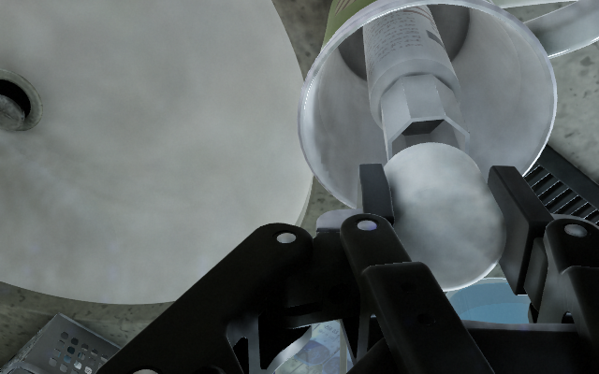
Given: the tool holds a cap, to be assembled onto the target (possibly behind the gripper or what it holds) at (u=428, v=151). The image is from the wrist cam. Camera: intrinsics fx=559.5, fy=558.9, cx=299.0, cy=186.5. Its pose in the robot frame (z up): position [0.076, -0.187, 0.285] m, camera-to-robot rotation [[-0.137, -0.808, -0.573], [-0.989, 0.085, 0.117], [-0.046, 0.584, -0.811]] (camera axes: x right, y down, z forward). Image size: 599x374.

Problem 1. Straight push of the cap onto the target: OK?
No. Tilt the cap's rear end 3° left and 12° to the far side, pivoting on its leading end. Shift the cap 3 mm right and 5 mm to the near side. Then push it straight on.
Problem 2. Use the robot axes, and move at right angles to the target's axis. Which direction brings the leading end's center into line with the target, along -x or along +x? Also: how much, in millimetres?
+x, 6 mm
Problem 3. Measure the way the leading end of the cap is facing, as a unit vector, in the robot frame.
[-0.21, 0.01, -0.98]
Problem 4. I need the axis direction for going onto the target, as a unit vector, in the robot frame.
[0.00, 0.00, -1.00]
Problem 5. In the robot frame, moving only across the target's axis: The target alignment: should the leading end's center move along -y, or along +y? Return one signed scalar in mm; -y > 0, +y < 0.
2
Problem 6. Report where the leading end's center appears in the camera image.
(427, 190)
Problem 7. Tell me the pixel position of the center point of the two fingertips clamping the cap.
(431, 192)
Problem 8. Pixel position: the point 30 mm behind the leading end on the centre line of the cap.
(443, 234)
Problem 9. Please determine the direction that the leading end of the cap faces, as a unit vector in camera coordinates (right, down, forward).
[0.07, -0.40, 0.91]
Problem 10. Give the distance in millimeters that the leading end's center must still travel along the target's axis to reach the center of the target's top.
14 mm
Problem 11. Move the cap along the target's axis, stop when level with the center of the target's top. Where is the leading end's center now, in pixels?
(421, 166)
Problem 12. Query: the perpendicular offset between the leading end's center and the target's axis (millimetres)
6 mm
